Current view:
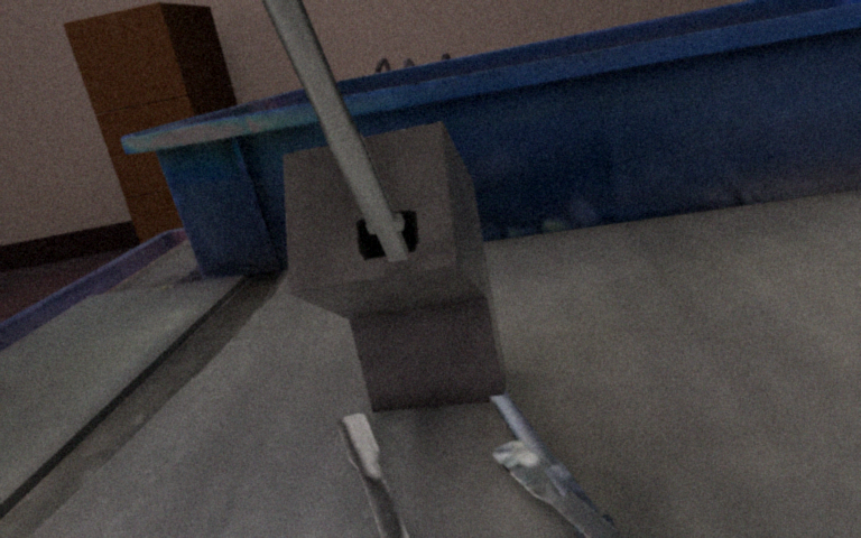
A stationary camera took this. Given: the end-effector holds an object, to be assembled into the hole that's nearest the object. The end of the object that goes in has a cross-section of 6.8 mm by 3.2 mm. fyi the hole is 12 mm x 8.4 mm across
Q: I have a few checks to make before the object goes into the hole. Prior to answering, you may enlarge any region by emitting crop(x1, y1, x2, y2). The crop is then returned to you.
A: crop(300, 160, 480, 340)
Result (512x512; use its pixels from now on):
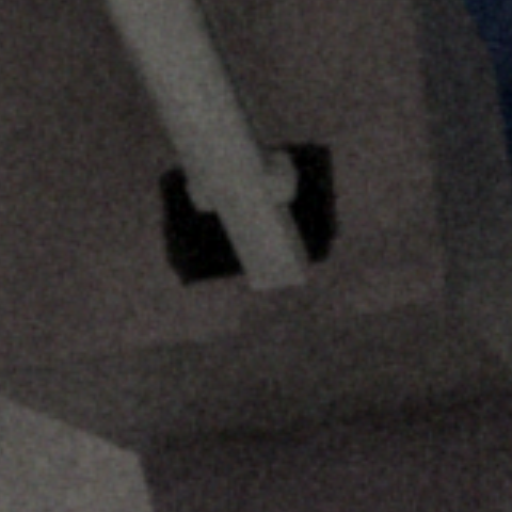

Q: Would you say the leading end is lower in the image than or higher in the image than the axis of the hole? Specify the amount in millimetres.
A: 6 mm lower
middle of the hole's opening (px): (248, 212)

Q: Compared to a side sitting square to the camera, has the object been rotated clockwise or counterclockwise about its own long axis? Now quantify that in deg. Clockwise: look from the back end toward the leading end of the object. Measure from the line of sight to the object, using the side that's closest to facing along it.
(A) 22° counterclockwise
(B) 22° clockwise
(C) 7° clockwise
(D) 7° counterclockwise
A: B

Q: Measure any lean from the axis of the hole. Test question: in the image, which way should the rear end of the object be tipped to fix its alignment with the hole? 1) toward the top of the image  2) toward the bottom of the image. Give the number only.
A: 2

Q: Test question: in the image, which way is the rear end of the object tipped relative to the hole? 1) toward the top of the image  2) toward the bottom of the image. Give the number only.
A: 1
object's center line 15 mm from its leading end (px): (218, 130)
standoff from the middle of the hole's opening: 3 mm
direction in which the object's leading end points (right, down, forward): [0.24, 0.60, 0.77]
